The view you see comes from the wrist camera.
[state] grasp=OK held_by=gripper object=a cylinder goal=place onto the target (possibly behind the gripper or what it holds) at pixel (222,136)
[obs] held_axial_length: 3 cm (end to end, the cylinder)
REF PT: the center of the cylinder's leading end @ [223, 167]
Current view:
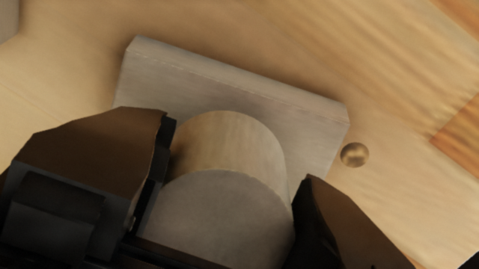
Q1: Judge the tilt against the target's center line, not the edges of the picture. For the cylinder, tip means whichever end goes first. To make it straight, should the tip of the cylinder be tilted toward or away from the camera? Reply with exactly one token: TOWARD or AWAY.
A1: TOWARD
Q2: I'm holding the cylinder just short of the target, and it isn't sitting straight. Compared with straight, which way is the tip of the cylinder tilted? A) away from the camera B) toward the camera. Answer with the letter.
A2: A
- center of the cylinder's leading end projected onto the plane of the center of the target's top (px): [228, 137]
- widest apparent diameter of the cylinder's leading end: 123 px
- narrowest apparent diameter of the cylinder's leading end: 110 px
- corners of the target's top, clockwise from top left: [124, 49], [351, 125], [309, 214], [99, 147]
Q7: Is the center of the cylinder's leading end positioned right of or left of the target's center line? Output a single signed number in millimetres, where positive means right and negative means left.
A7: 2
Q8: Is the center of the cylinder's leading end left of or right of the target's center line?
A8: right
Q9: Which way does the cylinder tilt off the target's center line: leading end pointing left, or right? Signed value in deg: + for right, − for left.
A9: -2
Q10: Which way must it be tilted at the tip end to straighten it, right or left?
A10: right
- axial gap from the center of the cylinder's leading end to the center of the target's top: 16 mm
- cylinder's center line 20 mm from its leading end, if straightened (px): [215, 214]
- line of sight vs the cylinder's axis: 26 deg
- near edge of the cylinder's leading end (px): [233, 110]
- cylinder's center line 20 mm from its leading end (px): [219, 210]
